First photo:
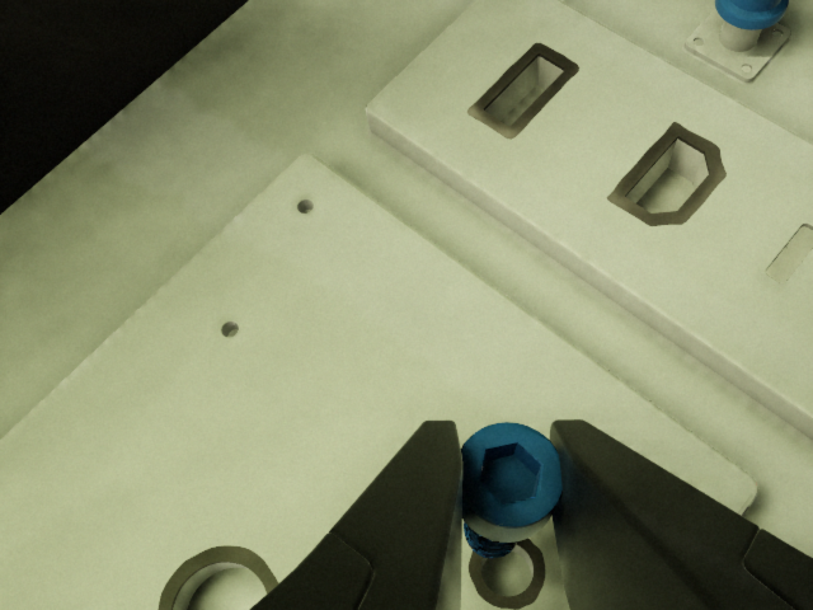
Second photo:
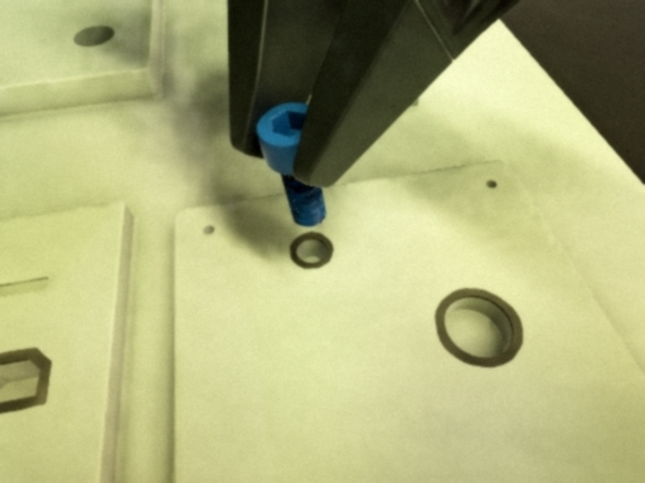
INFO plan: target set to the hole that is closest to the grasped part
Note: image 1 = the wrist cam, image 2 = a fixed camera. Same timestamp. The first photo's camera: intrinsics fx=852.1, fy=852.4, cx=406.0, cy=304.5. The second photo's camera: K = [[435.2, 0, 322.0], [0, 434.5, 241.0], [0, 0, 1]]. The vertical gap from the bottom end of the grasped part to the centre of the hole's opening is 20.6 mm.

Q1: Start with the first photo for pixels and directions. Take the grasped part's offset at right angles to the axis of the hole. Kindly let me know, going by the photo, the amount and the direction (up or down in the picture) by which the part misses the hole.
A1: Up, 2.9 mm
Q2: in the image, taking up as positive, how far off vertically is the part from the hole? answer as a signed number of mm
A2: +2.9 mm
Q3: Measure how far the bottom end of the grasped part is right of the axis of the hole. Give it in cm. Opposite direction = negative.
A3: -0.25
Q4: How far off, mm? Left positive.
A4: 2.5 mm
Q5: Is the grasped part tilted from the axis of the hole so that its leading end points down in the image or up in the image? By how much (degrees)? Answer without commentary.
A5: Down, 4 deg
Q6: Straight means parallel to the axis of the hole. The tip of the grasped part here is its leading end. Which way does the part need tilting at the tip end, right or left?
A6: Right
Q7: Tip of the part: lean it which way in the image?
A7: Right
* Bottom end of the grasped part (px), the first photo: x=491, y=529
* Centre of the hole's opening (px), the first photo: x=507, y=568
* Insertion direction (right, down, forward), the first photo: [0.09, 0.41, 0.91]
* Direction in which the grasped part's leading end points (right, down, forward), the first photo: [0.01, 0.47, 0.88]
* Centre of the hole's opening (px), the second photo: x=311, y=250
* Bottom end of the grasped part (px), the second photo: x=309, y=214
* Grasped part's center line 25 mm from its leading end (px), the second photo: x=291, y=135
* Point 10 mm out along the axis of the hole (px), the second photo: x=310, y=228
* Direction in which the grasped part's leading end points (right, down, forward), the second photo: [0.12, 0.58, 0.80]
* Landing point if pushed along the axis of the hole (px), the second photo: x=312, y=261
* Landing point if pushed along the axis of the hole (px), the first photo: x=491, y=551
